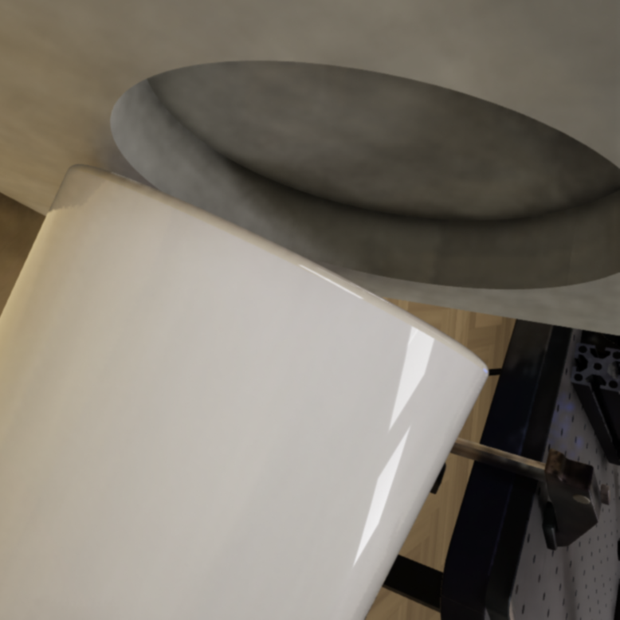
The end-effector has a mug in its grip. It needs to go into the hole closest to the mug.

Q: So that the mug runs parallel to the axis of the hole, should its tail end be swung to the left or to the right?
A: right
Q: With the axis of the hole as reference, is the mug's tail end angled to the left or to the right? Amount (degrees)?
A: 11° left
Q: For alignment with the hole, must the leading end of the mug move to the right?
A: yes
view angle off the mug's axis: 86°
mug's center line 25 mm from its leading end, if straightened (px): (234, 394)
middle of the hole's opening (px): (350, 206)
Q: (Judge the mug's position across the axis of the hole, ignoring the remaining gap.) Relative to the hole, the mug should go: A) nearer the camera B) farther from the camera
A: A
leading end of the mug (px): (270, 265)
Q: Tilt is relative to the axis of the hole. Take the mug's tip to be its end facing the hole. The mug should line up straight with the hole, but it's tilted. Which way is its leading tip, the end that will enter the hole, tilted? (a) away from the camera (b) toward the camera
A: b
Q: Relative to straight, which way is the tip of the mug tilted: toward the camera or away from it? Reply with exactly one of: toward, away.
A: toward
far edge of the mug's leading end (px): (278, 282)
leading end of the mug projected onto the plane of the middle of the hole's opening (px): (284, 217)
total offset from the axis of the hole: 19.7 mm
